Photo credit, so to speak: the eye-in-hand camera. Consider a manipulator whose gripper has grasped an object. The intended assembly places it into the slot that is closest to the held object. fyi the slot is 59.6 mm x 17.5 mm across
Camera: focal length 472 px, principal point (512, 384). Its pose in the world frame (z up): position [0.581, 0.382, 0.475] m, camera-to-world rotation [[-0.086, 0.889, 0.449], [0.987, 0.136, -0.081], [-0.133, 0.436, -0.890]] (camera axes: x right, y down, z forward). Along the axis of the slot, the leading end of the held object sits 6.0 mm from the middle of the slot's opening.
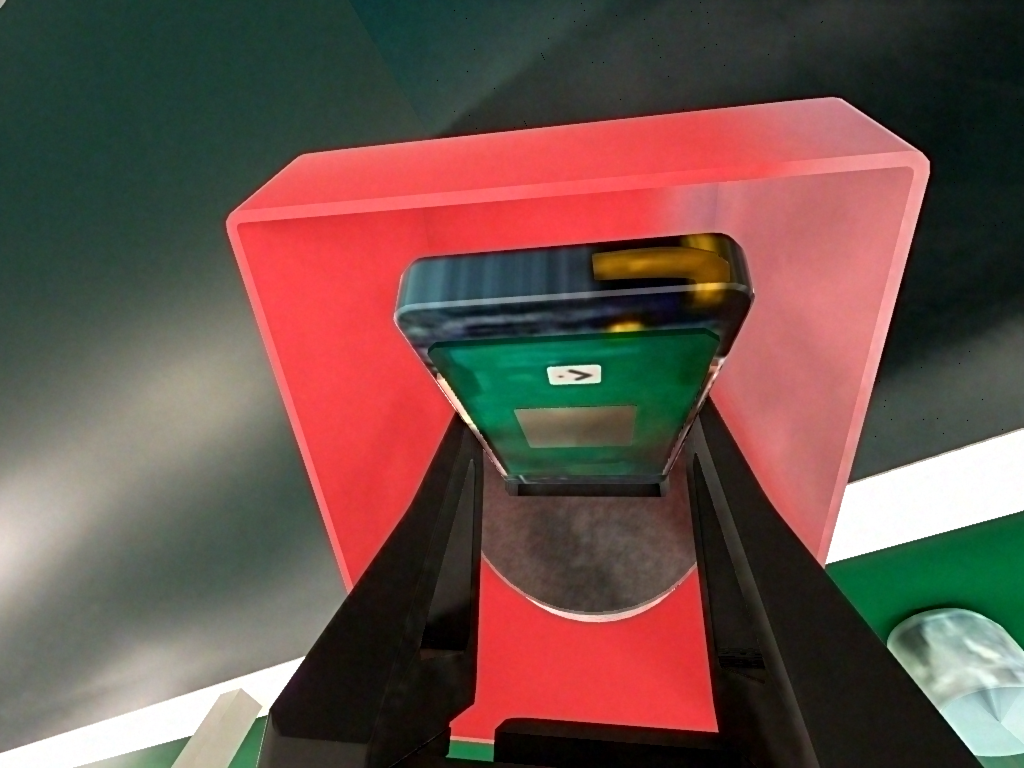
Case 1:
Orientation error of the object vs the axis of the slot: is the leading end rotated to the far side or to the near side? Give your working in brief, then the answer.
If it were straight, the object would be seen about 19° from end-on
It's seen about 16° from end-on
Its rear end leans 19 - 16 = 3° to the near side, so its leading end points to the far side
Answer: Far side
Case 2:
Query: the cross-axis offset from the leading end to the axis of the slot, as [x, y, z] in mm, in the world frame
[-0.4, 0.2, -0.5]
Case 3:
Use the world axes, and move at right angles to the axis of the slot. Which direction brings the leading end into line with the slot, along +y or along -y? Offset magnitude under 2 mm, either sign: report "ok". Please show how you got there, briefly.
Move right ≈ 0.3 mm, along [-0.25, 0.97, -0.07]
Move to the far side ≈ 0.5 mm, along [-0.54, -0.20, -0.82]
y: 0.3 × 0.97 + 0.5 × -0.2 = 0.2 mm
Answer: ok
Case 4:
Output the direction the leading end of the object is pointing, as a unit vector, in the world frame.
[0.77, 0.15, -0.62]
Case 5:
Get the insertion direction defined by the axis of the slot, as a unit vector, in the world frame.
[0.80, 0.17, -0.57]
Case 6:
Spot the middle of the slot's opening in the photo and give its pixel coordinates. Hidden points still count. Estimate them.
(584, 473)
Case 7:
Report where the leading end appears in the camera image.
(583, 469)
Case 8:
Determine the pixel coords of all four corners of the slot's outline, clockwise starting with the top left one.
(507, 451), (665, 450), (670, 497), (504, 496)
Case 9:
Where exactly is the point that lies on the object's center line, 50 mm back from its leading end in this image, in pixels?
(577, 417)
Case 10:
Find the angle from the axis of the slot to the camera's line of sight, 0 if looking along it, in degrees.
19°
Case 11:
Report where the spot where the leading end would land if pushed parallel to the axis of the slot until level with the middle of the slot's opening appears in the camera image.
(584, 474)
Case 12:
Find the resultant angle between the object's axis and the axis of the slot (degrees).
4°
